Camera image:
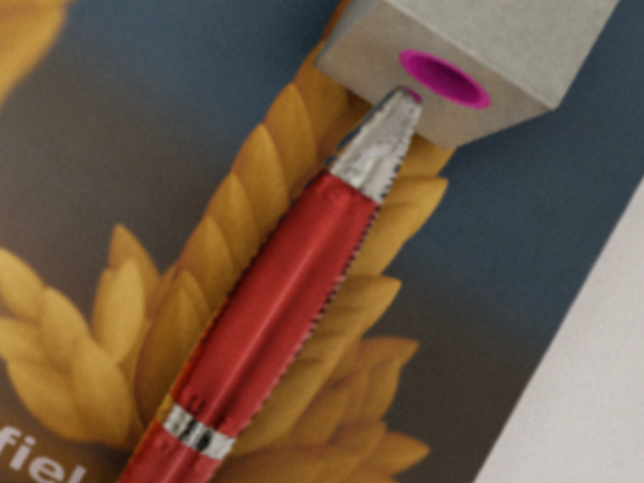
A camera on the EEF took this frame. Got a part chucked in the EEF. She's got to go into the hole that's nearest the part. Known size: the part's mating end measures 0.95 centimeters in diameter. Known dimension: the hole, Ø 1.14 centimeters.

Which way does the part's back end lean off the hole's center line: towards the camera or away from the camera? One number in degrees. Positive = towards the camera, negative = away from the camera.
-11
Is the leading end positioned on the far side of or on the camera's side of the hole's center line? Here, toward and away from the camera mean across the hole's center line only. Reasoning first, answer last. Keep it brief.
Leading end at (411, 91), hole at (443, 79)
Gap along the axis ≈ 3.1 mm
Pushed straight in, it lands at (422, 72)
Its miss has a component of 3.7 px away from the camera
Scale that way ≈ 2.35 px/mm
Offset = 3.7 / 2.35 = 1.6 mm
Answer: Far side
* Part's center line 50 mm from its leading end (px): (216, 396)
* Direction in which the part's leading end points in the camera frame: [0.53, -0.84, -0.09]
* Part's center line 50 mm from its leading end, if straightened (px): (223, 409)
